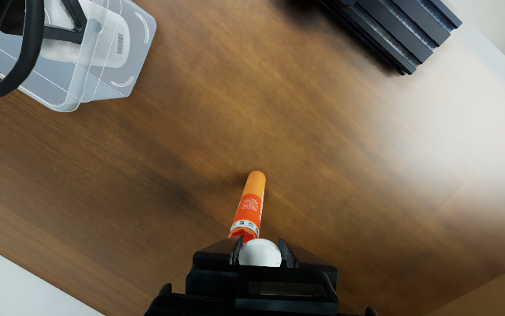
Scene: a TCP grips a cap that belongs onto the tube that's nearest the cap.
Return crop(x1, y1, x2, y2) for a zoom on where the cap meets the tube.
crop(200, 200, 310, 310)
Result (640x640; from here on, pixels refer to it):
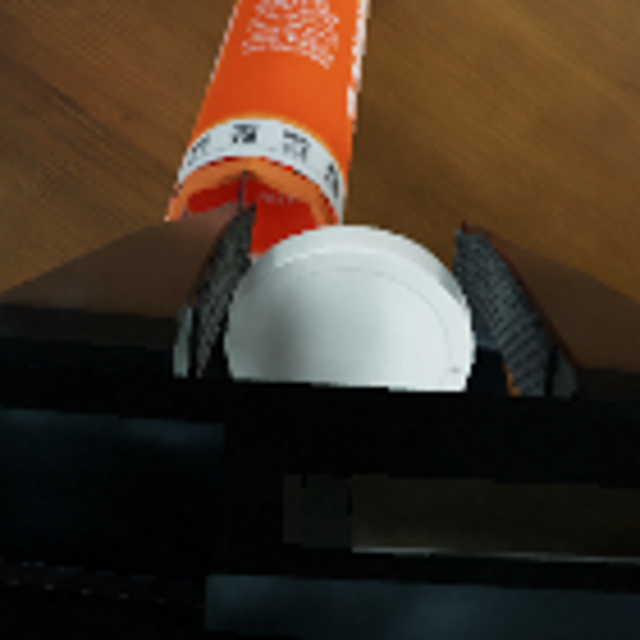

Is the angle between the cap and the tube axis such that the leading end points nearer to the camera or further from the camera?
further

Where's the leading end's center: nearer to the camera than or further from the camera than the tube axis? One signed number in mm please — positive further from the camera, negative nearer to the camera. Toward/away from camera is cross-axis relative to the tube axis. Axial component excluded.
-3.7

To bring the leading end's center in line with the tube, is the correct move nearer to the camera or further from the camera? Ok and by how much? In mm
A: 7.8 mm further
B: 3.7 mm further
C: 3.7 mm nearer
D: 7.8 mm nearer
B
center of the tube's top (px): (249, 245)
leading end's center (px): (348, 325)
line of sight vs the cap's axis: 43 degrees
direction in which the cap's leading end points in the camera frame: [0.04, -0.29, 0.96]
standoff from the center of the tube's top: 15.1 mm
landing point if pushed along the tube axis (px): (356, 247)
